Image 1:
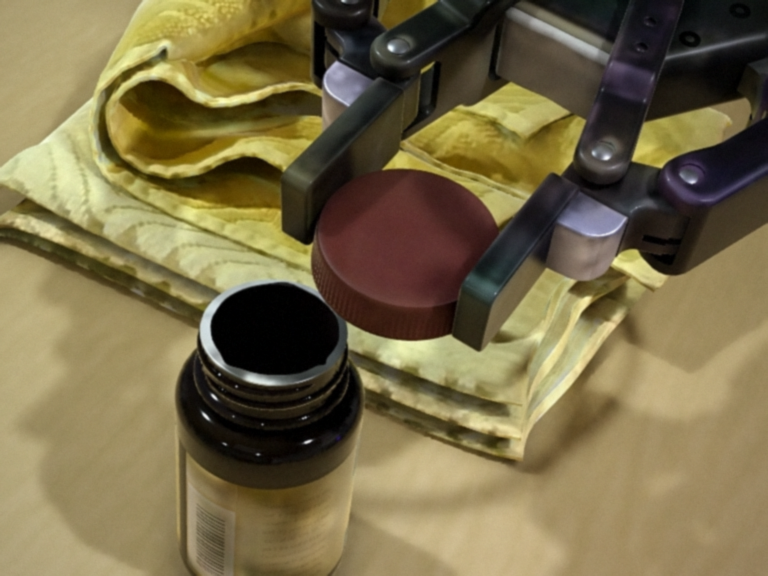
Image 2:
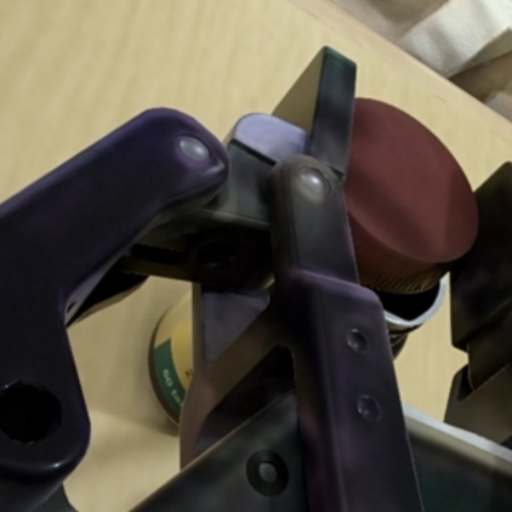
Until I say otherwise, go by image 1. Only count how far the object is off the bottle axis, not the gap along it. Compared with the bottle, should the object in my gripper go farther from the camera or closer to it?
It should go farther from the camera.
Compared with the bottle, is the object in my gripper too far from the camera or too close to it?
It's too close to the camera.
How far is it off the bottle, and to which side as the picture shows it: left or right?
28.1 mm to the right
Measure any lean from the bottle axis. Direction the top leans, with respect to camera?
Toward the camera.
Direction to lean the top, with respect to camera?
Away from the camera.
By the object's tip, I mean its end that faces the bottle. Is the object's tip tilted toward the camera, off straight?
No.
